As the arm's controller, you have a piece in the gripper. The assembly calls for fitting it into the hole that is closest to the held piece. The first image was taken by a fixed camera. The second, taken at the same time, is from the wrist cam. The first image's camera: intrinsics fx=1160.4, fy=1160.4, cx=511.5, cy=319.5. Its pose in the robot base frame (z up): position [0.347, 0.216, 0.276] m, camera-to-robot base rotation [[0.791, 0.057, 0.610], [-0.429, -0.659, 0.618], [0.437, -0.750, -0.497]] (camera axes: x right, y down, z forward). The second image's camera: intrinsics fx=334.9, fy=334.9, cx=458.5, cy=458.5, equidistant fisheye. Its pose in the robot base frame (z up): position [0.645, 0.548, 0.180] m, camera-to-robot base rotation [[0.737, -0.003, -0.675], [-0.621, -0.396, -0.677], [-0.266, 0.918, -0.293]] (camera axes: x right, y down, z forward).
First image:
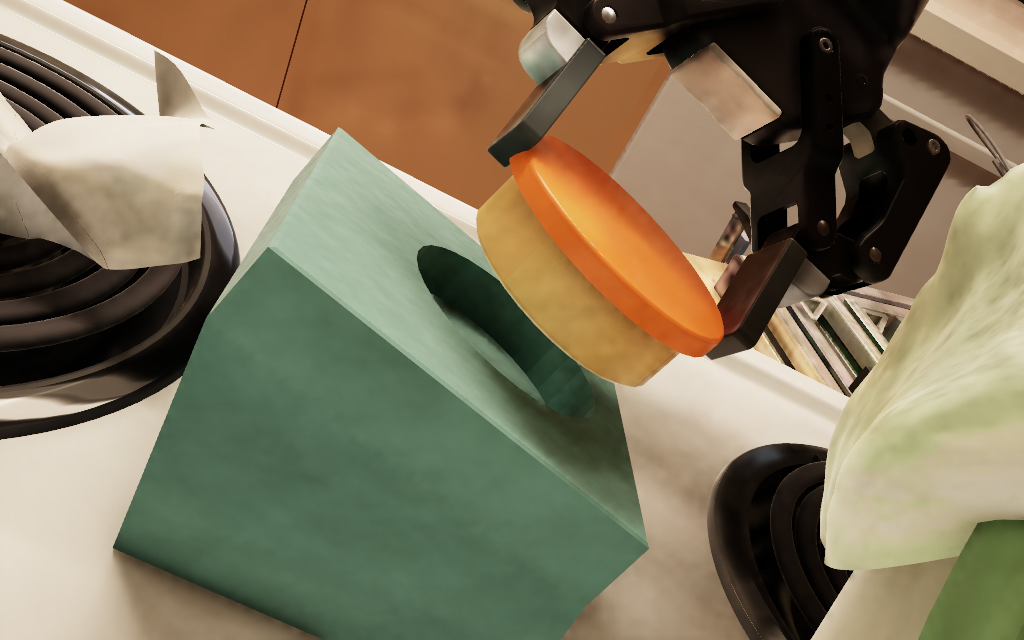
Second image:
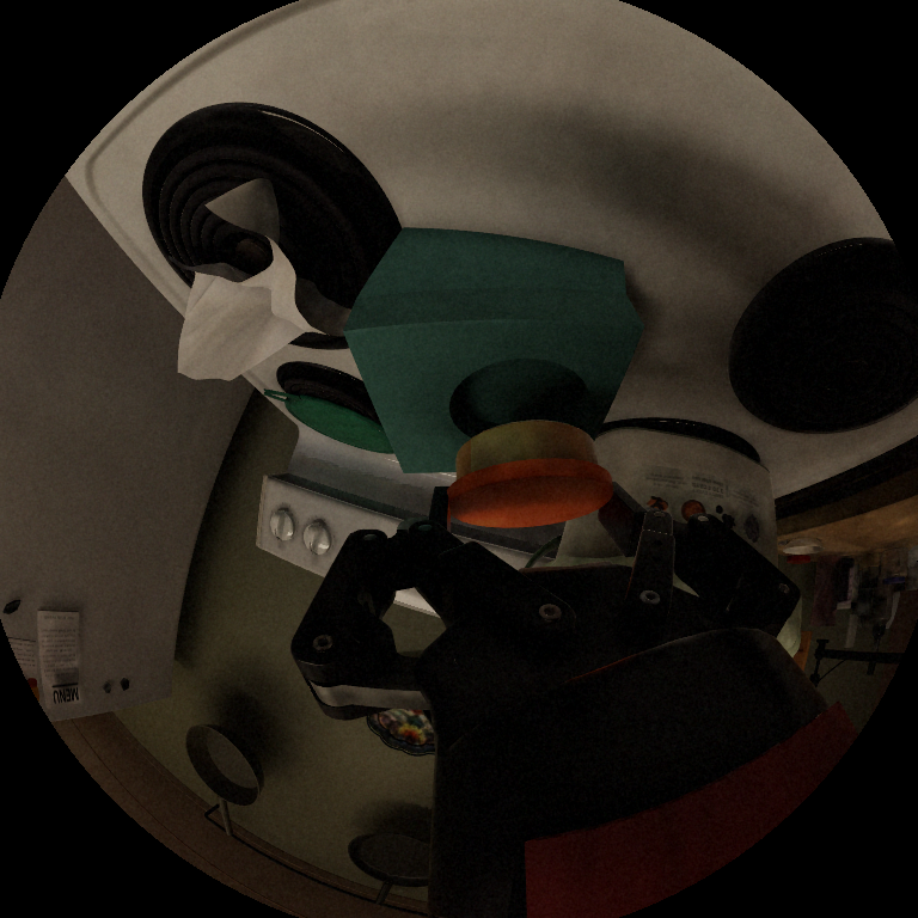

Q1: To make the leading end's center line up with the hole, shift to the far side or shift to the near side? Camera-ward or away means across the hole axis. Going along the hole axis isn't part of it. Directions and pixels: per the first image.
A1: far side

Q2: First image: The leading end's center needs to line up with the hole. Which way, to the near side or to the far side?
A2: far side

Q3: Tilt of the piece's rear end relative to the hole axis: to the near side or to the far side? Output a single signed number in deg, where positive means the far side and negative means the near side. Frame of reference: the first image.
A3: -4

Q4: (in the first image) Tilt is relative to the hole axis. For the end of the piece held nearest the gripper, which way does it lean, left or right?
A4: right
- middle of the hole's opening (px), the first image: (508, 329)
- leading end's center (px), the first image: (560, 297)
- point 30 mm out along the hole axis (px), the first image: (577, 258)
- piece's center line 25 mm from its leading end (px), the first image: (622, 238)
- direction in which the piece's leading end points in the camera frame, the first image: [-0.68, 0.65, 0.34]
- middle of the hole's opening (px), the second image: (520, 410)
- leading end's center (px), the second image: (525, 454)
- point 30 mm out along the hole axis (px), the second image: (525, 462)
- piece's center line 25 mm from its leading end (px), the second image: (530, 503)
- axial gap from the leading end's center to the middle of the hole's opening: 20.2 mm
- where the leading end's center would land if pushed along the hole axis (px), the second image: (522, 421)
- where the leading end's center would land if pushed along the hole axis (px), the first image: (513, 346)

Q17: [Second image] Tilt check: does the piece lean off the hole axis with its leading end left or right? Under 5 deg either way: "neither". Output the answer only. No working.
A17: neither
